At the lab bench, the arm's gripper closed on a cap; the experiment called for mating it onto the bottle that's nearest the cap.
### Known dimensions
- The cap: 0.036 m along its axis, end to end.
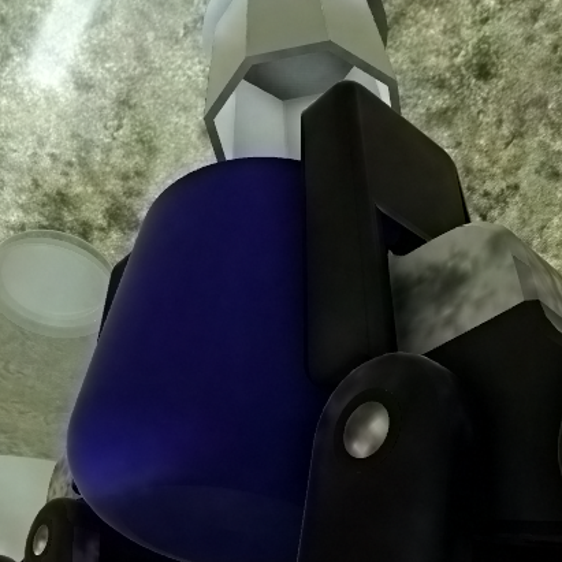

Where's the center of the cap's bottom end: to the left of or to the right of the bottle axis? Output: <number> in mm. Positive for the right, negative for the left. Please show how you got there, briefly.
Leading end at [274, 271], bottle at [307, 133]
Gap along the axis ≈ 20.8 mm
Pushed straight on, it lands at [272, 173]
Its miss has a component of 37.9 px to the left
Scale that way ≈ 6.67 px/mm
Offset = 37.9 / 6.67 = 5.7 mm
=> -5.7
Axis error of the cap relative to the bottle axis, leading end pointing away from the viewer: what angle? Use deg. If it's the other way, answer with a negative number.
1
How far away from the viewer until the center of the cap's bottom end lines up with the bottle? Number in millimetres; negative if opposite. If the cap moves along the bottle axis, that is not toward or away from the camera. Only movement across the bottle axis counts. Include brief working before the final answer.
Leading end at [274, 271], bottle at [307, 133]
Gap along the axis ≈ 20.8 mm
Pushed straight on, it lands at [272, 173]
Its miss has a component of 37.8 px away from the viewer
Scale that way ≈ 5.43 px/mm
Offset = 37.8 / 5.43 = 7.0 mm
=> -7.0
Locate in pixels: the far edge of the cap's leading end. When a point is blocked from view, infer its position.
[282, 356]
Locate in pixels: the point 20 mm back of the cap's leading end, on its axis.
[253, 399]
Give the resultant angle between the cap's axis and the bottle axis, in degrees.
8
